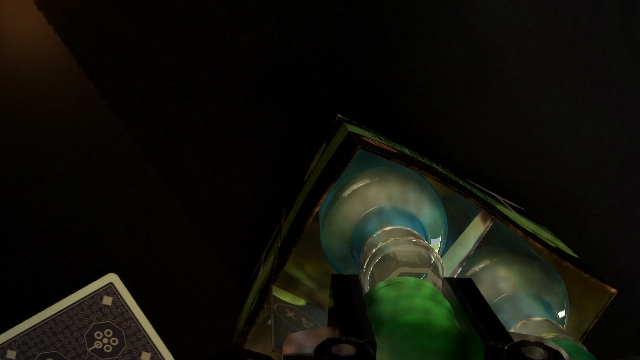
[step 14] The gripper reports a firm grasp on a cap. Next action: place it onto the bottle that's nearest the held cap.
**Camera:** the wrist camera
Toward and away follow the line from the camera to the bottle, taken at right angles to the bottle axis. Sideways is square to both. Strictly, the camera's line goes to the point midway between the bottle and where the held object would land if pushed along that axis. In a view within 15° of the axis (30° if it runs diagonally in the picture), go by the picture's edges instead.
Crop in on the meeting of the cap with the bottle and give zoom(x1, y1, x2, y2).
zoom(320, 200, 480, 360)
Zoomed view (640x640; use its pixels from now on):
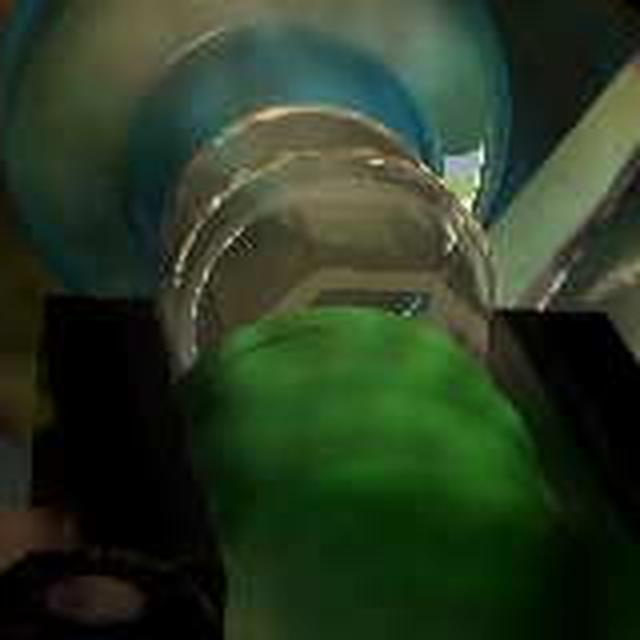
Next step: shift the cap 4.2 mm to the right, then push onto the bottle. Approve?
No. Tilt the cap's tail end 5 deg toward the viewer, pivoting on its leading end. Then make that move, and slide it straight on.
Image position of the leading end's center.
[326, 479]
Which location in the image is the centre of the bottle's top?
[366, 404]
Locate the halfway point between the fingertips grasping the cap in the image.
[313, 439]
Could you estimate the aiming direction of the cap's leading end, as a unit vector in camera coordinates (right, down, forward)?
[-0.04, -0.29, 0.96]
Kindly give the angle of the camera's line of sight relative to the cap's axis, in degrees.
31 deg
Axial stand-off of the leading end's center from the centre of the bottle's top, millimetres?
9.7 mm
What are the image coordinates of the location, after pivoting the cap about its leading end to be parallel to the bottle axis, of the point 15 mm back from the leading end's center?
[362, 587]
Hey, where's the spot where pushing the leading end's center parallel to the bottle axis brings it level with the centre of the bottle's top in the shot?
[306, 419]
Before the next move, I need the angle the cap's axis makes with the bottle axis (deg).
5 deg
